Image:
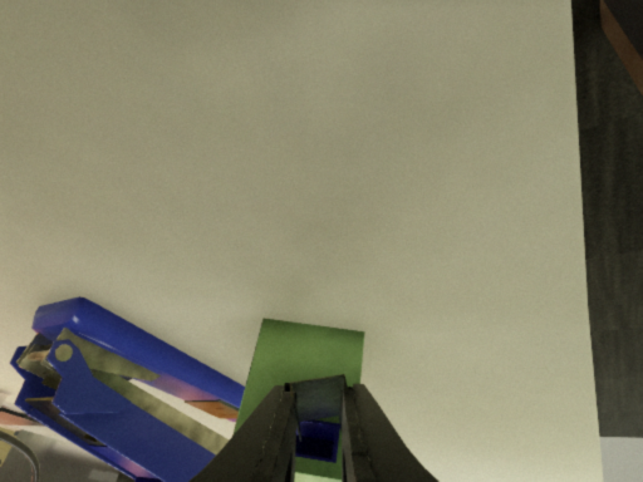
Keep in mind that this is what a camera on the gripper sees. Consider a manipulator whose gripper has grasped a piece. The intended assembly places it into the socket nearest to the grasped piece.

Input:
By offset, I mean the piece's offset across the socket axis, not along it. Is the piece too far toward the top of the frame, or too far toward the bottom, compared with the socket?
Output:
Too far toward the top
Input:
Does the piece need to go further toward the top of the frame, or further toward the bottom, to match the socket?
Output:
Further toward the bottom
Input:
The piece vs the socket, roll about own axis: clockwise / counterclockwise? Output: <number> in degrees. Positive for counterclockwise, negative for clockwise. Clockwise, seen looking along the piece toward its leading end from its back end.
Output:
+17
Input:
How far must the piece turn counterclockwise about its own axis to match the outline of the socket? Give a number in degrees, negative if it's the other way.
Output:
-17
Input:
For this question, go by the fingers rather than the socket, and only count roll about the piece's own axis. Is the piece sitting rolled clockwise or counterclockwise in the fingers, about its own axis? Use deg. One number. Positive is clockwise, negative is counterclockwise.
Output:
-10
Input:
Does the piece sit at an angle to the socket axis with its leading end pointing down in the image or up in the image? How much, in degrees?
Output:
0°
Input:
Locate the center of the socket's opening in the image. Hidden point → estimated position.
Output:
(306, 437)
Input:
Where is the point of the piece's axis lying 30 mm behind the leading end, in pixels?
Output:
(319, 396)
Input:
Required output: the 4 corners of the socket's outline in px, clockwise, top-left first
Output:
(283, 417), (335, 425), (331, 459), (277, 450)
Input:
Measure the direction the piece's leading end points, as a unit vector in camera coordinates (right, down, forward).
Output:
[0.01, 0.60, 0.80]
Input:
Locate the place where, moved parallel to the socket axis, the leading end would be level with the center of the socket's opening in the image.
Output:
(320, 430)
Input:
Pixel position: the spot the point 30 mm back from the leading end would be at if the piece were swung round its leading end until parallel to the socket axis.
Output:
(319, 394)
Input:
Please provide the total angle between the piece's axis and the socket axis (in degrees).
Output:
1°
